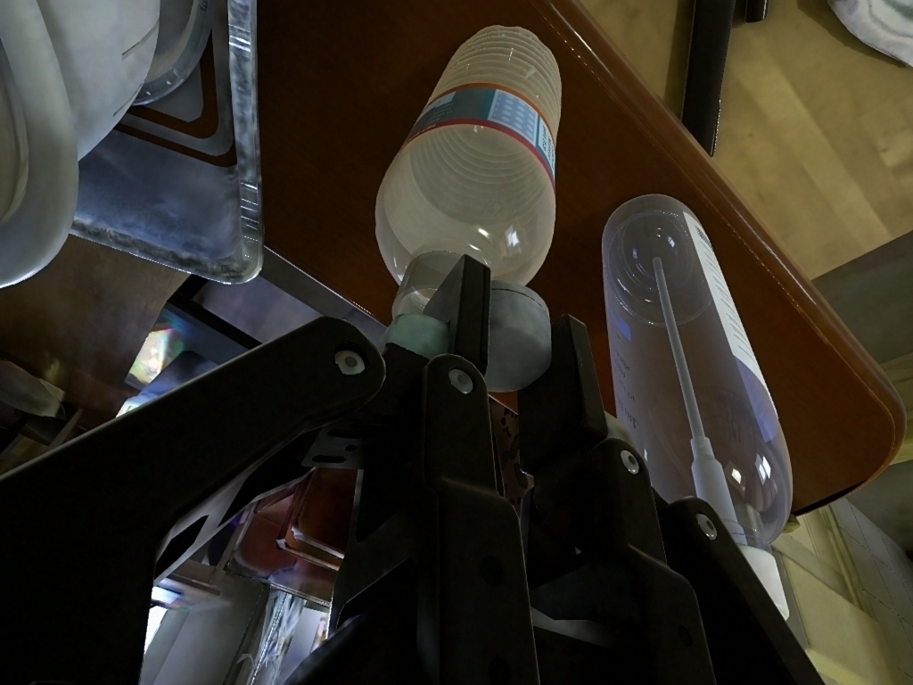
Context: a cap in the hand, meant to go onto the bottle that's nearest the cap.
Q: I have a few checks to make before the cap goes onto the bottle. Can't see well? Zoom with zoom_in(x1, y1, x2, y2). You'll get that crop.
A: zoom_in(320, 160, 710, 550)
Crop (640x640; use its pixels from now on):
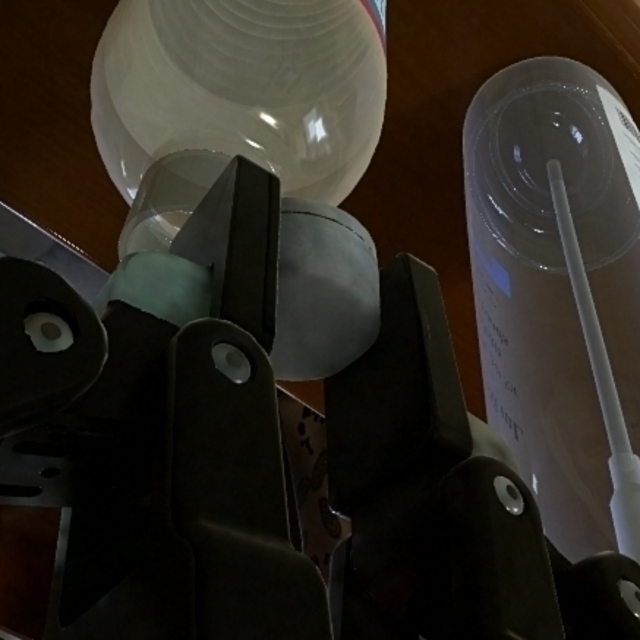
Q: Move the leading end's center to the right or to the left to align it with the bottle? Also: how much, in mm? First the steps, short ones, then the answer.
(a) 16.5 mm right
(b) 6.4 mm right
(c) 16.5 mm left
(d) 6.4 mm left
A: Leading end at [293, 260], bottle at [190, 263]
Gap along the axis ≈ 3.2 mm
Pushed straight on, it lands at [295, 247]
Its miss has a component of 98.3 px to the right
Scale that way ≈ 5.94 px/mm
Offset = 98.3 / 5.94 = 16.5 mm
Final answer: c
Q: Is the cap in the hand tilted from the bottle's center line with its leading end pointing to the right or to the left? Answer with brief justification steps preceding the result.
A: Leading end at [293, 260]
10 mm back along its center line: [291, 305]
If it were straight, that would be at [286, 304]
The difference has a component of 4.6 px to the right
At about 6.58 px/mm, that's 4.6 / 6.58 = 0.7 mm
Its back end leans asin(0.7 / 10) = 4° that way, so its leading end points to the left
Final answer: left
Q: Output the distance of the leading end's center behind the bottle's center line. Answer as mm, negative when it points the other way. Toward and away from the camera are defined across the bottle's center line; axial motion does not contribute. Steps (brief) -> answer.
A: Leading end at [293, 260], bottle at [190, 263]
Gap along the axis ≈ 3.2 mm
Pushed straight on, it lands at [295, 247]
Its miss has a component of 38.5 px toward the viewer
Scale that way ≈ 4.32 px/mm
Offset = 38.5 / 4.32 = 8.9 mm
Final answer: -8.9
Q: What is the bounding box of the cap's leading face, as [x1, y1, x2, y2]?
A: [211, 196, 376, 315]
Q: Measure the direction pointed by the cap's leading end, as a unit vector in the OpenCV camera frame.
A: [0.09, -0.72, 0.69]
